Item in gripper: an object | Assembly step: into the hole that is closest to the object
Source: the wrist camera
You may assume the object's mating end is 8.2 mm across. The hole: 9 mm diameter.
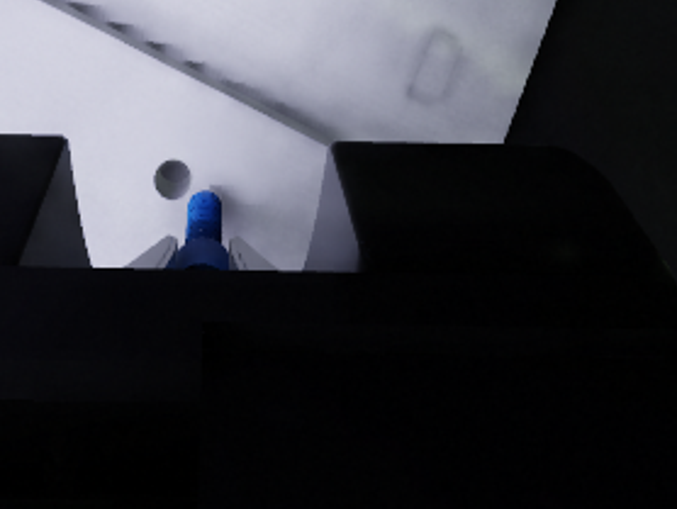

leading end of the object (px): x=204, y=205
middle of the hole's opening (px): x=173, y=179
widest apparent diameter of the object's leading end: 34 px
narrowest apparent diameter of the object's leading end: 32 px
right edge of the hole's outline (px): x=191, y=181
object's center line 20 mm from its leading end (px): x=202, y=264
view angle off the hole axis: 16 degrees
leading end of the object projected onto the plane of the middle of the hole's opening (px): x=204, y=199
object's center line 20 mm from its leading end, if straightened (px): x=204, y=237
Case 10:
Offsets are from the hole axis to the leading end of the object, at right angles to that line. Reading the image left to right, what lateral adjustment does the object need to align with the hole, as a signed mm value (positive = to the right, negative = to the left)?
-8.2 mm
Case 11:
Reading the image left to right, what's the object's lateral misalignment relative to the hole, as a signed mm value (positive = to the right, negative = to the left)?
+8.2 mm
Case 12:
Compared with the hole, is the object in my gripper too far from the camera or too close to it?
It's too far from the camera.
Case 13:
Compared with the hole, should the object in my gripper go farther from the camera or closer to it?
It should go closer to the camera.
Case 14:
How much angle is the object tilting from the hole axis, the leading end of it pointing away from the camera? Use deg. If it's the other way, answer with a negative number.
-16
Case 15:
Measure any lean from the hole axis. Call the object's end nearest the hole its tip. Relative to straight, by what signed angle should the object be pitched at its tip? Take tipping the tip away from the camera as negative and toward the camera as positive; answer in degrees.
-16°
